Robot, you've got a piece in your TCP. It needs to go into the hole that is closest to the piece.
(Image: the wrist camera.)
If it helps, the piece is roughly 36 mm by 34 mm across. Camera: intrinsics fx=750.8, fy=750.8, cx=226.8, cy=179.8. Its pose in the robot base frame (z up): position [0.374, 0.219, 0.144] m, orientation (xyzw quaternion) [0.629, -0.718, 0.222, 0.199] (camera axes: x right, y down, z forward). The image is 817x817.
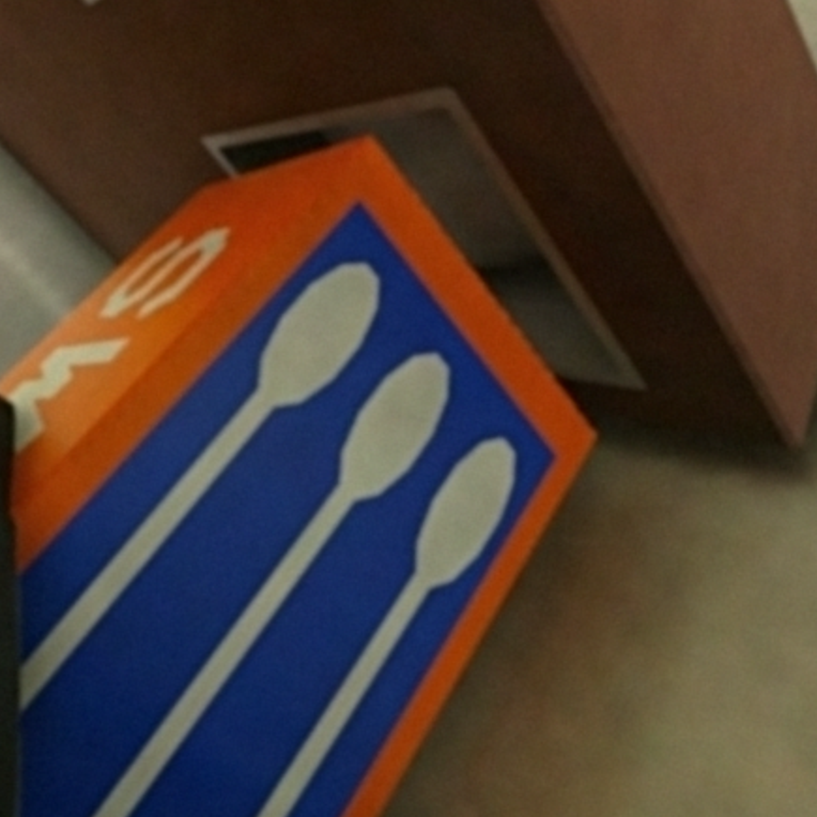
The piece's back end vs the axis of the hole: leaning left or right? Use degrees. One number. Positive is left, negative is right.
+6.5
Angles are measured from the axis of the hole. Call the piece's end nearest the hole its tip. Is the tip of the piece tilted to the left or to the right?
The tip is tilted to the right.
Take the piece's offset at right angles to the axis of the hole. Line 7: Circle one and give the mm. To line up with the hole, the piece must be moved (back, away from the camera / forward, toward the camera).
Back, away from the camera, 3.2 mm
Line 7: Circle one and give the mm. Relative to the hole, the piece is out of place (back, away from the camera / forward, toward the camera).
Forward, toward the camera, 3.2 mm
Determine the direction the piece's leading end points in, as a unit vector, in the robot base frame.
[0.54, -0.84, 0.07]
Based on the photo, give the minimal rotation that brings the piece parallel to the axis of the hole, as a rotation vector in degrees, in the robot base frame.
[3, 2, 5]
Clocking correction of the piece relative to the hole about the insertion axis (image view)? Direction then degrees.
CW 8.6 deg
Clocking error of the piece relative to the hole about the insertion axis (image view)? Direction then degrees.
CCW 8.6 deg
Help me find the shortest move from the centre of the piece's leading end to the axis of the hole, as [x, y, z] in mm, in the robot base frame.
[-1.7, -1.3, -2.4]
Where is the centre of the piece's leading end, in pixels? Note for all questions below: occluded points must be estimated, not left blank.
[373, 293]
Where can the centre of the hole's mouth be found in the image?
[401, 251]
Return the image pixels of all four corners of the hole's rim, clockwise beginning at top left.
[215, 147], [445, 105], [625, 377], [375, 340]
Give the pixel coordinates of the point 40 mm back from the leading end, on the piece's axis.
[105, 618]
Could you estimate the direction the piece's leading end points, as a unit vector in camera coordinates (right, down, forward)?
[0.65, -0.63, 0.42]
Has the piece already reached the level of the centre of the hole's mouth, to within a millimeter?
No
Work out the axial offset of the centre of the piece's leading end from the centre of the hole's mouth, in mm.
8.0 mm
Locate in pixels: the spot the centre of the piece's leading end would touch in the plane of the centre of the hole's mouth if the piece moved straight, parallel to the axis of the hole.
[407, 238]
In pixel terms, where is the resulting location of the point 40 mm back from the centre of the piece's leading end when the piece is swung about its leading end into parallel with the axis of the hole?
[146, 656]
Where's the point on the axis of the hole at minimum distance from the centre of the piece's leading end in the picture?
[368, 304]
